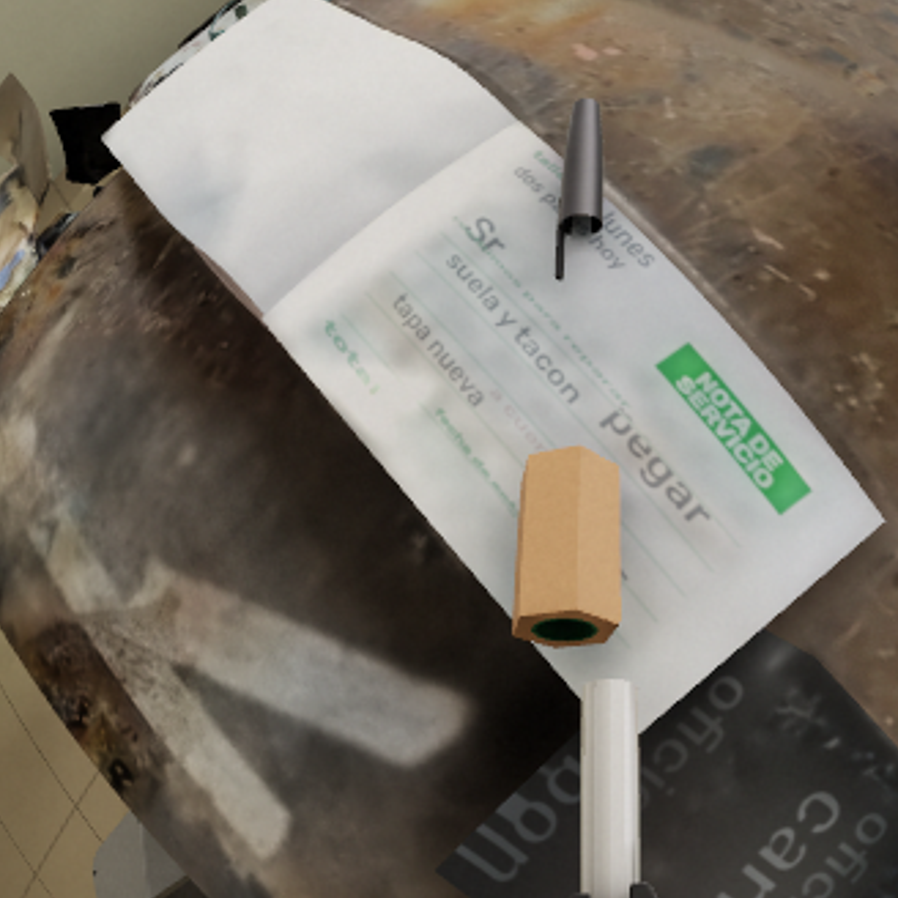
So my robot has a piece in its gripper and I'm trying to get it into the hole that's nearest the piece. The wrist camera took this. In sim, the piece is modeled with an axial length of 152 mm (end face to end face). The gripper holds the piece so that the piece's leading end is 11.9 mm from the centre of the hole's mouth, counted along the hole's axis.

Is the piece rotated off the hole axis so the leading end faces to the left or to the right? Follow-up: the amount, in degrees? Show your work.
Leading end at (610, 687)
30 mm back along its center line: (610, 854)
If it were straight, that would be at (611, 854)
The difference has a component of 1.4 px to the left
At about 5.77 px/mm, that's 1.4 / 5.77 = 0.2 mm
Its rear end leans asin(0.2 / 30) = 0° that way
So: 0°
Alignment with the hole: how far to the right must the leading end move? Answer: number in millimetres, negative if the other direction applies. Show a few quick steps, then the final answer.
Leading end at (610, 687), hole at (564, 630)
Gap along the axis ≈ 11.9 mm
Pushed straight in, it lands at (610, 626)
Its miss has a component of 45.4 px to the right
Scale that way ≈ 5.32 px/mm
Offset = 45.4 / 5.32 = 8.5 mm
So: -8.5
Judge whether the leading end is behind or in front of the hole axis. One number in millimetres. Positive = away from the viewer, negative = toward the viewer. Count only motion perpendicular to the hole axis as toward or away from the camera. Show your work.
Leading end at (610, 687), hole at (564, 630)
Gap along the axis ≈ 11.9 mm
Pushed straight in, it lands at (610, 626)
Its miss has a component of 4.6 px toward the viewer
Scale that way ≈ 1.88 px/mm
Offset = 4.6 / 1.88 = 2.4 mm
So: -2.4
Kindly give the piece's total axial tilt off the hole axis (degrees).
1
